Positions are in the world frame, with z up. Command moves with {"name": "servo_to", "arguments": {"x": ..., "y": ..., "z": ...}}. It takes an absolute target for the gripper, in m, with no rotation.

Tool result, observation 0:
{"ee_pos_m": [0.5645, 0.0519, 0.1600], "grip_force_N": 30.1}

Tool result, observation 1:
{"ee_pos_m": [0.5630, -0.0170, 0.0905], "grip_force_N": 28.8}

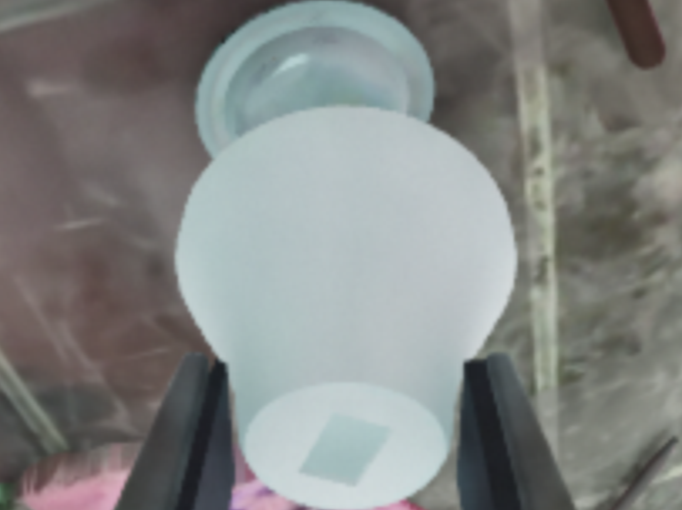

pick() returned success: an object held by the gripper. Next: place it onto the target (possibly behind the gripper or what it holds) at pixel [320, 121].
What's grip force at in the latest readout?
28.8 N
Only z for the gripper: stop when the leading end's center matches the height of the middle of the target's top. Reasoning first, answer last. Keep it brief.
Now at [0.5630, -0.0170, 0.0905]
Move by [0.0000, 0.0000, -0.0366]
x: 0.5630 + 0.0000 = 0.5630
y: -0.0170 + 0.0000 = -0.0170
z: 0.0905 - 0.0366 = 0.0539
Final answer: {"name": "servo_to", "arguments": {"x": 0.5630, "y": -0.0170, "z": 0.0539}}
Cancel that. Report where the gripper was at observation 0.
[0.5645, 0.0519, 0.1600]
